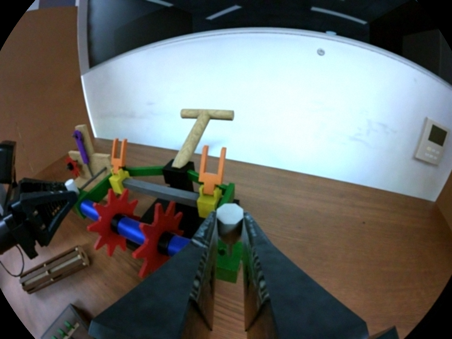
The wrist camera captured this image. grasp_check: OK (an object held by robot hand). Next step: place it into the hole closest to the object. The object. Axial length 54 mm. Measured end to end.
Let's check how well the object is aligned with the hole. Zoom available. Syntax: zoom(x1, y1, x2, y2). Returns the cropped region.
zoom(170, 200, 270, 300)
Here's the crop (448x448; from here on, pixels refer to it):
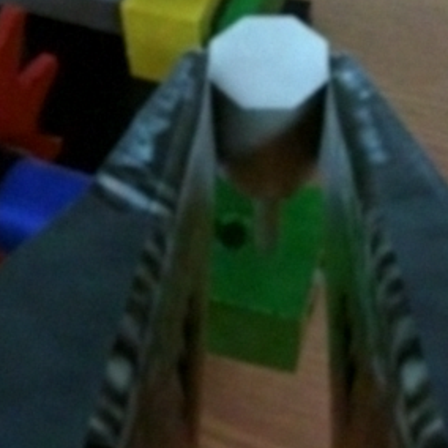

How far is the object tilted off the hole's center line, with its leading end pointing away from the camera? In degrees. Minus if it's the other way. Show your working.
If it were straight, the object would be seen about 29° from end-on
It's seen about 25° from end-on
Its rear end leans 29 - 25 = 4° nearer to the camera, so its leading end points further from the camera
Final answer: 4

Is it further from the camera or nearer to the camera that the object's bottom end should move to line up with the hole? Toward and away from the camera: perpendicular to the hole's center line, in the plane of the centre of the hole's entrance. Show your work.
Leading end at [267, 251], hole at [232, 232]
Gap along the axis ≈ 3.5 mm
Pushed straight in, it lands at [267, 261]
Its miss has a component of 29.8 px nearer to the camera
Scale that way ≈ 4.74 px/mm
Offset = 29.8 / 4.74 = 6.3 mm
Final answer: Further

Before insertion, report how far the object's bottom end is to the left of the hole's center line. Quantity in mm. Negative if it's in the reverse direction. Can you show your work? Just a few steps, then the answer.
Leading end at [267, 251], hole at [232, 232]
Gap along the axis ≈ 3.5 mm
Pushed straight in, it lands at [267, 261]
Its miss has a component of 33.6 px to the right
Scale that way ≈ 5.68 px/mm
Offset = 33.6 / 5.68 = 5.9 mm
Final answer: -5.9
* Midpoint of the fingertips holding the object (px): [268, 87]
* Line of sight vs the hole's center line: 31°
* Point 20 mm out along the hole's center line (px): [229, 169]
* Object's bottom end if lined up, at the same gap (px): [232, 222]
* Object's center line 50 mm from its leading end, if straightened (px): [268, 55]
